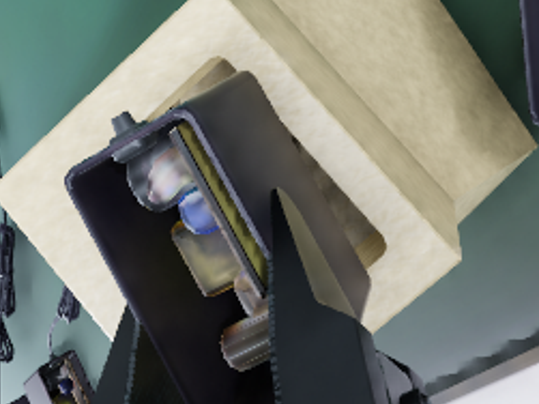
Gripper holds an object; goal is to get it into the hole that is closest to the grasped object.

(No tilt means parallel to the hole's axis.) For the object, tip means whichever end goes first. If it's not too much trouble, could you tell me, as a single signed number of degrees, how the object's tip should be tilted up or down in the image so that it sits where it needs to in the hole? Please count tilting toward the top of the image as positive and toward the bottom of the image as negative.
-2°
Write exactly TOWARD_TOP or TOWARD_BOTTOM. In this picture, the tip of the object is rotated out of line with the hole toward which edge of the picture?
TOWARD_TOP
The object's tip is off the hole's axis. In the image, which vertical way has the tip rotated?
Up
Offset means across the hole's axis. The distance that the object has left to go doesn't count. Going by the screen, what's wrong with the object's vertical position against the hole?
It's low
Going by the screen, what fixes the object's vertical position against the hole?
Bring it higher
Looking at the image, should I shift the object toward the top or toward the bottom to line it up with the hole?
Shift it toward the top of the image.
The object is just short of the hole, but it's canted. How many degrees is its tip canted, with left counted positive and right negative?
-3°
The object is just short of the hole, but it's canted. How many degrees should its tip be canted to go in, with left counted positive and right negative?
+3°
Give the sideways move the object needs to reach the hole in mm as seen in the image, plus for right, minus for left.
-1.4 mm
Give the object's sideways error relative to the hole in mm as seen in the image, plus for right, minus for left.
+1.4 mm
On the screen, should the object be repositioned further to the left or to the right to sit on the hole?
It should be repositioned further to the left.
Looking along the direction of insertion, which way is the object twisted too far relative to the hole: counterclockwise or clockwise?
clockwise
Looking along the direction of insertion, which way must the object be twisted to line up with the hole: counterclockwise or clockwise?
counterclockwise
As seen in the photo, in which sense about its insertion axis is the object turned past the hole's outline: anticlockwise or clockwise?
clockwise
